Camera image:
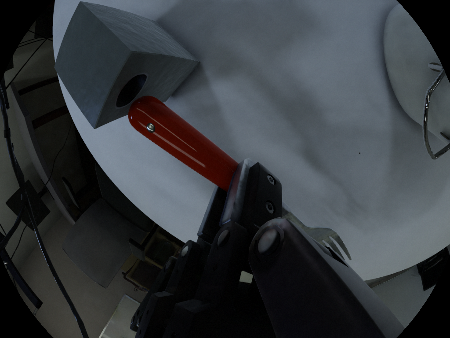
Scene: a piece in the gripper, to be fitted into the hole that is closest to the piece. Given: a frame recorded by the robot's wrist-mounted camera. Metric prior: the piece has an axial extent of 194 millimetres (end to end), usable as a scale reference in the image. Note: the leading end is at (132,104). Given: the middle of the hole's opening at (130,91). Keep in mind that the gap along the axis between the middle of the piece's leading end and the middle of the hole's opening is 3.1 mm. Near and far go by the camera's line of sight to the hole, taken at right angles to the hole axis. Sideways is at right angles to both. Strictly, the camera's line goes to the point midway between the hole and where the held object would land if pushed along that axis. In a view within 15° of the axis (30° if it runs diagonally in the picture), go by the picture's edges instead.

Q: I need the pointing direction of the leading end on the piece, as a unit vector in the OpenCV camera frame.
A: [-0.78, -0.57, -0.26]
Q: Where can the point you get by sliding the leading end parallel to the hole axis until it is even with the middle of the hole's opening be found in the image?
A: (129,100)
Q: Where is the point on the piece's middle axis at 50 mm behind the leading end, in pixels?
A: (213,163)
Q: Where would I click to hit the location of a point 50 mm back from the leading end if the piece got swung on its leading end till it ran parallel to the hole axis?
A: (201,177)
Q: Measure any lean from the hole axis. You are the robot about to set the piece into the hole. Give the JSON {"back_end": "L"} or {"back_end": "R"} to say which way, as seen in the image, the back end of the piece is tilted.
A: {"back_end": "R"}
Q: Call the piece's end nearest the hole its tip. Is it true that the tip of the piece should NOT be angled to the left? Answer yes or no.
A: yes
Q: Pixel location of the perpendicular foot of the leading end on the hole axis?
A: (134,95)
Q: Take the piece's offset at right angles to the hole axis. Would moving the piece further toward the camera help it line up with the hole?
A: Yes
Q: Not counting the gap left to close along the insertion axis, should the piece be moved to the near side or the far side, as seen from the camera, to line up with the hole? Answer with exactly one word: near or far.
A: near
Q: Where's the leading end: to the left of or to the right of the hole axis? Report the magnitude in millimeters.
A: Left, 3.5 mm
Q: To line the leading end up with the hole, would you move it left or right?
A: Right
